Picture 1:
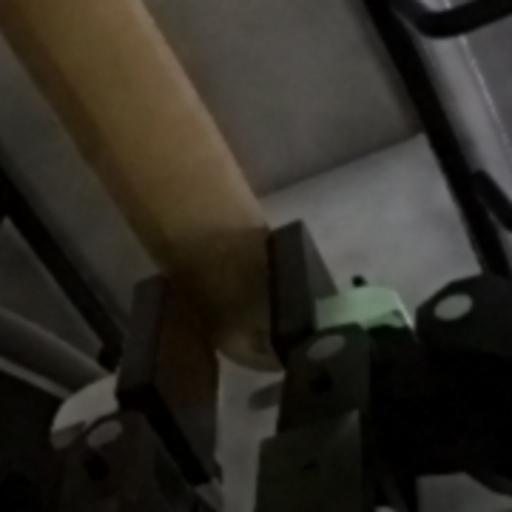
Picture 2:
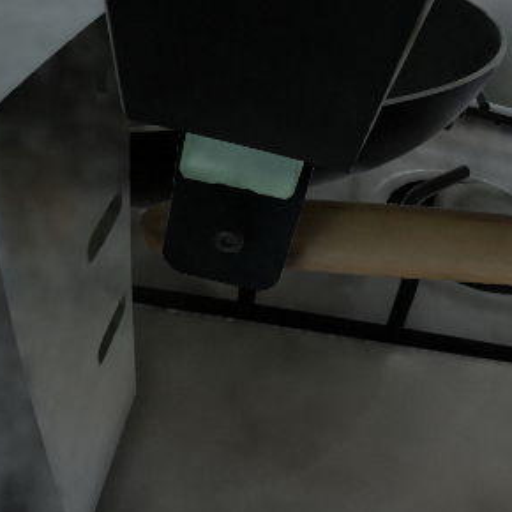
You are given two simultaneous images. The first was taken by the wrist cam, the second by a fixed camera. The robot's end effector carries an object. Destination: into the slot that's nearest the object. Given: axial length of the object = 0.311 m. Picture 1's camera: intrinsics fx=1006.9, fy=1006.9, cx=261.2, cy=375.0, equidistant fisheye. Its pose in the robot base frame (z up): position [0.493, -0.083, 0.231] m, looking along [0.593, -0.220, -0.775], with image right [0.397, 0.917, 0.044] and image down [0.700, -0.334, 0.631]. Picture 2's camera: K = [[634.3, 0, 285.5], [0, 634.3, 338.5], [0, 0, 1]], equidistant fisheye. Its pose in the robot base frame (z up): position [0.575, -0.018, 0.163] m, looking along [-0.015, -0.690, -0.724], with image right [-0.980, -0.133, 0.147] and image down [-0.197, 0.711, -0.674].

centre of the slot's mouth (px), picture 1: x=297, y=386
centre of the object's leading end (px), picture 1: x=281, y=360
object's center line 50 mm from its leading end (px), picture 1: x=164, y=175
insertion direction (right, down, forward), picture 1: [0.40, 0.70, 0.59]
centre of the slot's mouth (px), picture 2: x=105, y=225
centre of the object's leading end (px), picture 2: x=144, y=225
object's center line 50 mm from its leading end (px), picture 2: x=384, y=236
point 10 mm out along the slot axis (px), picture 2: x=149, y=233
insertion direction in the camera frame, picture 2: [-0.98, -0.20, -0.01]
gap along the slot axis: 8.8 mm
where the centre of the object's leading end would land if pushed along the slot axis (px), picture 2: x=105, y=218
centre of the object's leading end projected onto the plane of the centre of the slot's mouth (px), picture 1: x=298, y=391
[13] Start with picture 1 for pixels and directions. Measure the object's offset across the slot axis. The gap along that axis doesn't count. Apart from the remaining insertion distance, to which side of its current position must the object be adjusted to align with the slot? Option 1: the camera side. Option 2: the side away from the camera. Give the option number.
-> 2
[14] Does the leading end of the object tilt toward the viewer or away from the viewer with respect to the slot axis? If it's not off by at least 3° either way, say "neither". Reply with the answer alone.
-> away
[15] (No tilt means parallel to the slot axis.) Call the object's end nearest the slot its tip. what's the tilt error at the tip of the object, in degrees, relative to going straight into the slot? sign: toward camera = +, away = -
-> -10°
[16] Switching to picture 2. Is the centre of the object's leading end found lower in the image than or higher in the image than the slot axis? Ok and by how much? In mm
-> higher, 1.3 mm
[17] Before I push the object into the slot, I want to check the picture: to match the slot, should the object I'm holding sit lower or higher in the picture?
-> lower
